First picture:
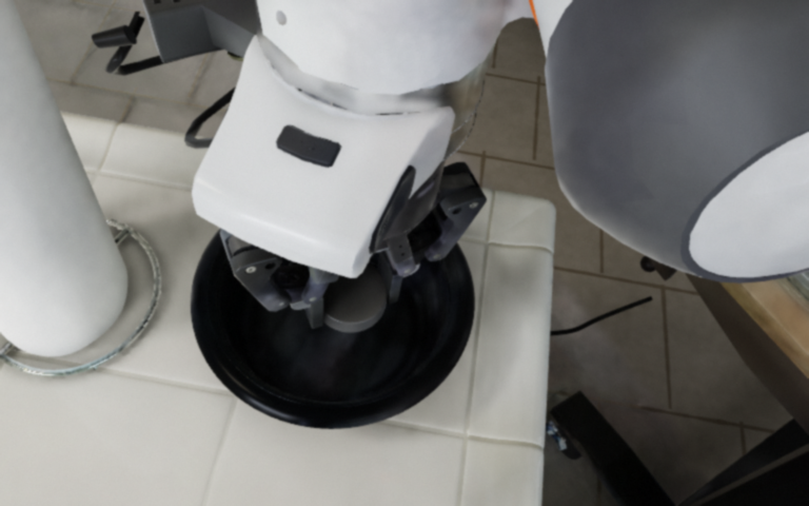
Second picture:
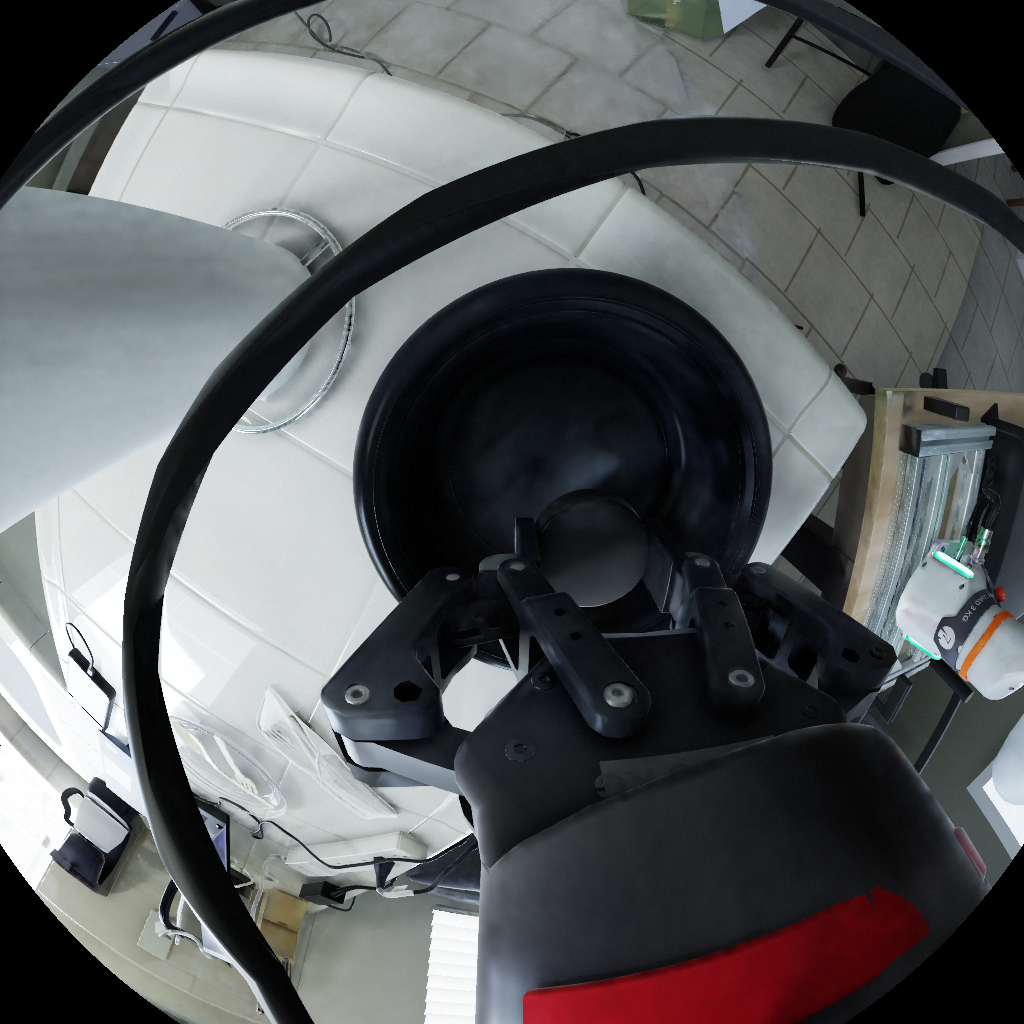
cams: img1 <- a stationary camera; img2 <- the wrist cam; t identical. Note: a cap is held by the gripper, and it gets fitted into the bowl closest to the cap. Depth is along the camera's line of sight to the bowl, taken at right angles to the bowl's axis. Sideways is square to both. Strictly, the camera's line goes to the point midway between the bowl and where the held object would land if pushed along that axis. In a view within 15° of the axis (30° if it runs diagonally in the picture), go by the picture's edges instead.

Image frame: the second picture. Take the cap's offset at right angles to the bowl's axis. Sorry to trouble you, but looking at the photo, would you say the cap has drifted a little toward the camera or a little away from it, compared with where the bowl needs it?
away
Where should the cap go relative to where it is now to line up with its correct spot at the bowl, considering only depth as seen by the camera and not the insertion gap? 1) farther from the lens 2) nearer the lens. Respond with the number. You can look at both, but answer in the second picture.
2
